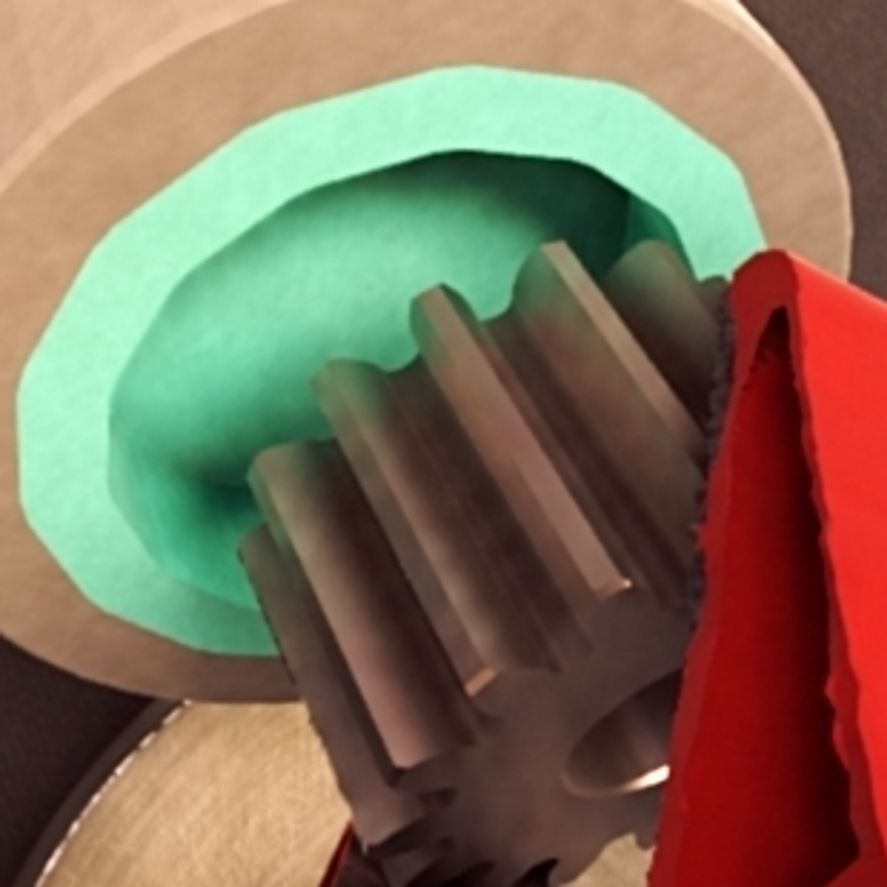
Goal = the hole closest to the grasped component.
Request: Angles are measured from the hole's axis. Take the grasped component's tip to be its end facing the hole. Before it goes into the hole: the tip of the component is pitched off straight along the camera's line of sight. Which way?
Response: Toward the lens
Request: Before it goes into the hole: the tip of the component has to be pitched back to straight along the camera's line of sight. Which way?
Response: Away from the lens
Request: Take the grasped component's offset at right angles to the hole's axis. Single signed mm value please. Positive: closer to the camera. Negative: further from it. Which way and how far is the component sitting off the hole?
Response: -1.1
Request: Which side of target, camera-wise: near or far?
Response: Far.
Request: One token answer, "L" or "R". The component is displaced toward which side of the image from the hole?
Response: R
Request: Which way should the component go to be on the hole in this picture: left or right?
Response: left
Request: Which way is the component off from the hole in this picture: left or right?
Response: right
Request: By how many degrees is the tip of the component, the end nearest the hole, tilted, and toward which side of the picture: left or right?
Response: 4° to the left
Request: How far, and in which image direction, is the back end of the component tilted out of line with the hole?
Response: 4° to the right
